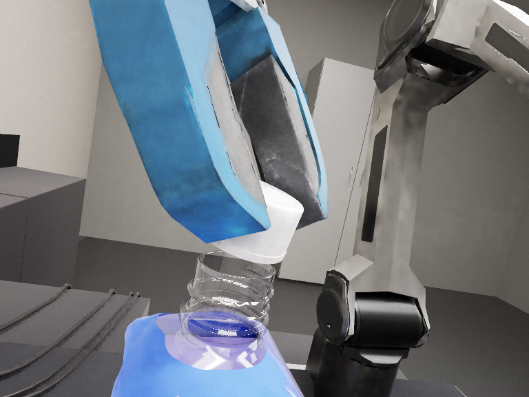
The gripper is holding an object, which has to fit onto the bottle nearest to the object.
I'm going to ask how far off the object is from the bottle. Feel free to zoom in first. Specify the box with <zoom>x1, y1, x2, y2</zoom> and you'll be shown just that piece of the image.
<zoom>140, 150, 290, 300</zoom>
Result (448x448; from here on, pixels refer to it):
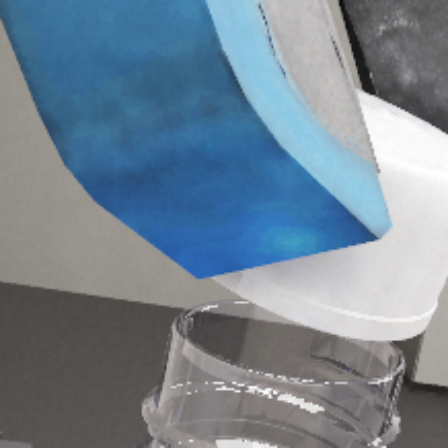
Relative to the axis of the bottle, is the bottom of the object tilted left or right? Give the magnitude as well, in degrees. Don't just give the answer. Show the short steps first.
Bottom at [300, 262]
20 mm back along its center line: [354, 137]
If it were straight, that would be at [326, 126]
The difference has a component of 29.7 px right
At about 7.1 px/mm, that's 29.7 / 7.1 = 4.2 mm
Its top leans asin(4.2 / 20) = 12° that way, so its bottom points left
Answer: 12 degrees left
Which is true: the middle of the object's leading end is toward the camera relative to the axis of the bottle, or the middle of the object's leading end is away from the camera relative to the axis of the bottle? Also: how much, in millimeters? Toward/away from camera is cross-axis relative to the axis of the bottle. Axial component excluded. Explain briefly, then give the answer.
Bottom at [300, 262], bottle at [291, 335]
Gap along the axis ≈ 10.0 mm
Pushed straight on, it lands at [287, 328]
Its miss has a component of 6.1 px away from the camera
Scale that way ≈ 2.27 px/mm
Offset = 6.1 / 2.27 = 2.7 mm
Answer: 2.7 mm away
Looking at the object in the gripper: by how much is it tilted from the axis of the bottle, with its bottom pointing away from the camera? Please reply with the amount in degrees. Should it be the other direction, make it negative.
6
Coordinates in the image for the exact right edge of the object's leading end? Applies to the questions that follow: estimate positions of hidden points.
[429, 314]
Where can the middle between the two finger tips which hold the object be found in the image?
[407, 253]
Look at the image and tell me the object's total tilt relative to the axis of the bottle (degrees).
14
